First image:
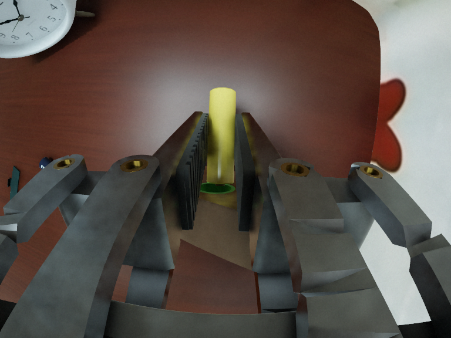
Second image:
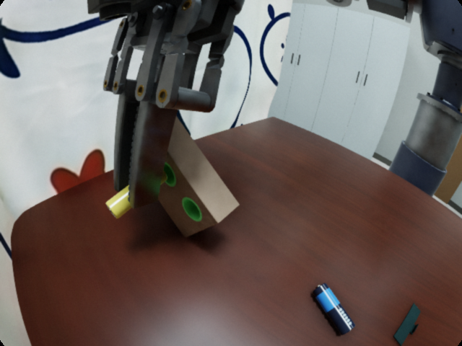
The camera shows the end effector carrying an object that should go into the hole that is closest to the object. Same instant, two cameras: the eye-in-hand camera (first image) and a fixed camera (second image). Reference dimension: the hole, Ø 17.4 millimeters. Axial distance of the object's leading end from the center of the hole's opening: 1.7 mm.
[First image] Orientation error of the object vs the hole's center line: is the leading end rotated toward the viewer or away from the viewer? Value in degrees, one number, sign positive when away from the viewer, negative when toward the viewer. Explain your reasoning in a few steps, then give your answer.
If it were straight, the object would be seen about 74° from end-on
It's seen about 85° from end-on
Its tail end leans 85 - 74 = 11° away from the viewer, so its leading end points toward the viewer
So: -11
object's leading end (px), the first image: (220, 185)
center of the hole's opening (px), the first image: (214, 187)
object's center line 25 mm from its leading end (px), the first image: (221, 137)
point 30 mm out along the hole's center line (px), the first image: (217, 129)
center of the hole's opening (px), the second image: (167, 174)
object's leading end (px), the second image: (163, 171)
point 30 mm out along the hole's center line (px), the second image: (134, 191)
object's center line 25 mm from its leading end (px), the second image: (137, 190)
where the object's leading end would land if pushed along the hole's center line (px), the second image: (164, 170)
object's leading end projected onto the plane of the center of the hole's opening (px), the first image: (220, 188)
